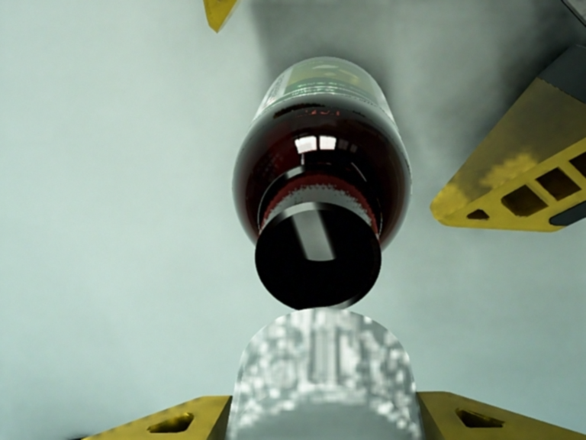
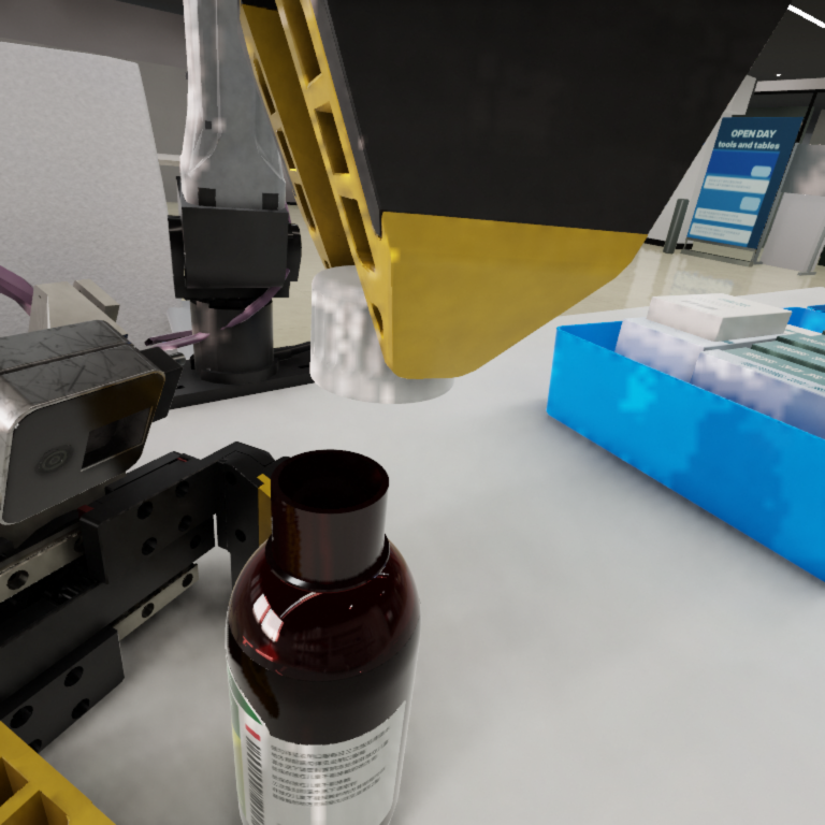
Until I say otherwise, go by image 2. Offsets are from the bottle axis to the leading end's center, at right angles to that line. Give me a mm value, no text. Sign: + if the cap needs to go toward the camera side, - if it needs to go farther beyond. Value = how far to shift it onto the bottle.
3.9

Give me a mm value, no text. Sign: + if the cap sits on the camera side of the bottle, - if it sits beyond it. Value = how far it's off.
-3.9

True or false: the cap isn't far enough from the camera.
False

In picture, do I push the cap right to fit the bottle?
No

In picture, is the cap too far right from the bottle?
Yes

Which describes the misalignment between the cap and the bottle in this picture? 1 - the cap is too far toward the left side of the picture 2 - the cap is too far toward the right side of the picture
2
